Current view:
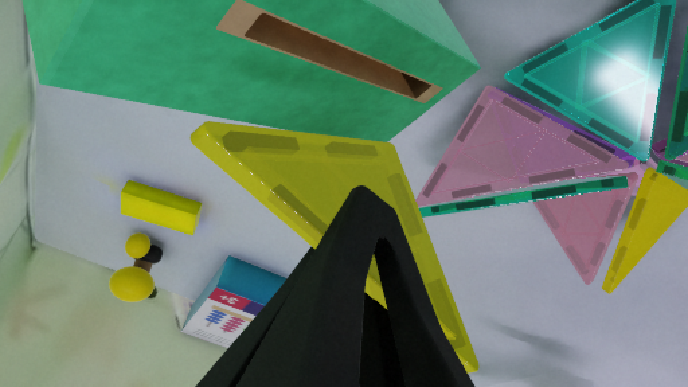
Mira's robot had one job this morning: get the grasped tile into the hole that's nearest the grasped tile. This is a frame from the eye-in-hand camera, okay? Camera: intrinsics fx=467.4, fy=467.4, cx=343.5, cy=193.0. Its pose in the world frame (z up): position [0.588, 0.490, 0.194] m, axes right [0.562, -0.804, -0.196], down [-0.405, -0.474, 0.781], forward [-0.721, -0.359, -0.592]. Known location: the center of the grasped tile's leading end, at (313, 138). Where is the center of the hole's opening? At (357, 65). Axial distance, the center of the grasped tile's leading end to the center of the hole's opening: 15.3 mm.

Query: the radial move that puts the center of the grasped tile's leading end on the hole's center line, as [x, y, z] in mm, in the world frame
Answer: [12.2, -10.9, -9.8]
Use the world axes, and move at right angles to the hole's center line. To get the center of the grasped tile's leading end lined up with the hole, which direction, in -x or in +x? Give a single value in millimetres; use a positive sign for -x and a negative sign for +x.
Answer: -12
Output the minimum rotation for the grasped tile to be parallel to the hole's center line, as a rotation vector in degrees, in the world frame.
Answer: [-2, 7, 5]
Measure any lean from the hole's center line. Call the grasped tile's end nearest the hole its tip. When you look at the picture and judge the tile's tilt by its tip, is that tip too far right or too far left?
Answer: The tip is too far right.
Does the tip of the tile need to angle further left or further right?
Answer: Further left
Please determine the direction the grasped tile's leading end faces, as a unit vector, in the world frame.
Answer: [0.03, 0.62, -0.79]
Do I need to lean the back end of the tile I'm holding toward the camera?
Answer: Yes.
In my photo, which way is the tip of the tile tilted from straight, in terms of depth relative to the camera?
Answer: Toward the camera
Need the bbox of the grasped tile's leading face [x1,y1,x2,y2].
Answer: [188, 119, 393, 150]
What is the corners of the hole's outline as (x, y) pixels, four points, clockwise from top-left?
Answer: (262, 12), (432, 85), (416, 98), (243, 35)
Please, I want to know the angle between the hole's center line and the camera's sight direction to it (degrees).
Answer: 57°
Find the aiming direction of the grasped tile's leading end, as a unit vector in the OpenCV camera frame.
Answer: [-0.32, -0.92, 0.22]
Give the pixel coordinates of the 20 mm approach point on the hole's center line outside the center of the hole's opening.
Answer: (387, 124)
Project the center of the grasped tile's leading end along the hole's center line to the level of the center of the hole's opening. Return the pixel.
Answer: (292, 92)
